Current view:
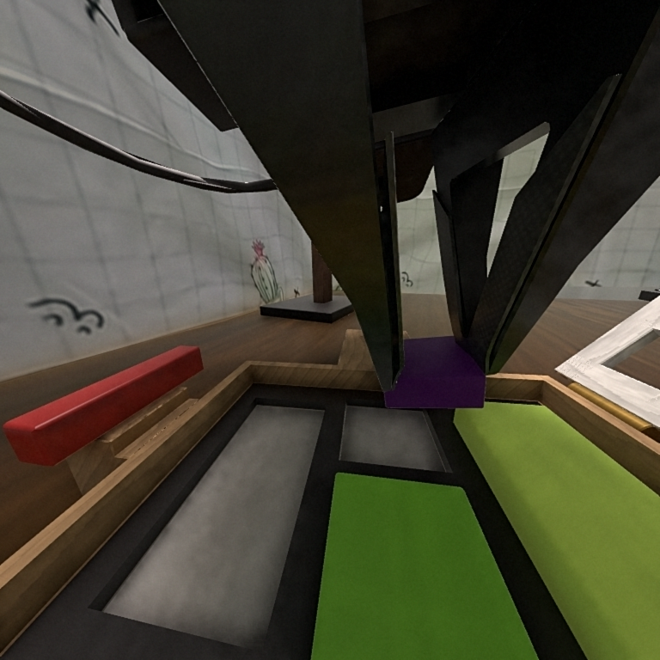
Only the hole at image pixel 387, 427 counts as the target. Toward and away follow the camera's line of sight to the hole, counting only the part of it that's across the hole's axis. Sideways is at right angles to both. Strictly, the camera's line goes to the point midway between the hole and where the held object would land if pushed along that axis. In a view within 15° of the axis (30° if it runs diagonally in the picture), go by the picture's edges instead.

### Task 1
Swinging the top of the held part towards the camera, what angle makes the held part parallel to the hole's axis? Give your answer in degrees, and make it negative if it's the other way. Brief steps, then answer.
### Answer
Bottom at (424, 381)
10 mm back along its center line: (423, 357)
If it were straight, that would be at (427, 355)
The difference has a component of 1.5 px towards the camera
At about 1.12 px/mm, that's 1.5 / 1.12 = 1.3 mm
Its top leans asin(1.3 / 10) = 7° that way, so its bottom points away from the camera
Answer: -7
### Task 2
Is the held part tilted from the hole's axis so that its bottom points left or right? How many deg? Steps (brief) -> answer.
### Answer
Bottom at (424, 381)
10 mm back along its center line: (423, 357)
If it were straight, that would be at (427, 355)
The difference has a component of 4.2 px left
At about 3.22 px/mm, that's 4.2 / 3.22 = 1.3 mm
Its top leans asin(1.3 / 10) = 7° that way, so its bottom points right
Answer: 7° right
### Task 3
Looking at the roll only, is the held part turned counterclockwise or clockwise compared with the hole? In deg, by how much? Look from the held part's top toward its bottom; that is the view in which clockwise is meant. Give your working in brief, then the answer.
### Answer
Across its bottom, its midline runs from (385, 382) to (468, 381)
Matched to the hole, that would run from (385, 384) to (466, 379)
So it's rolled about 5° clockwise
Answer: 5° clockwise
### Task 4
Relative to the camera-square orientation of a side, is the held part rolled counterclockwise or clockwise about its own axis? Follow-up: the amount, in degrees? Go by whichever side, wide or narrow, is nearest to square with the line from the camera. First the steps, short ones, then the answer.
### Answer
Across its bottom, its midline runs from (385, 382) to (468, 381)
Square to the camera, that would run from (385, 379) to (469, 384)
So it's rolled about 8° counterclockwise
Answer: 8° counterclockwise
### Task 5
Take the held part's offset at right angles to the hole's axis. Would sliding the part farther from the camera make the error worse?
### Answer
Yes
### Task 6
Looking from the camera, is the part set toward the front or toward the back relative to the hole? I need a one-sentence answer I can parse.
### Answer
It is set toward the back.
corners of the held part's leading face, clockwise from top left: (384, 363), (455, 360), (484, 409), (385, 408)
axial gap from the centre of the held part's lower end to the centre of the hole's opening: 11.7 mm
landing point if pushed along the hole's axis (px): (421, 410)
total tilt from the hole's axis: 11°
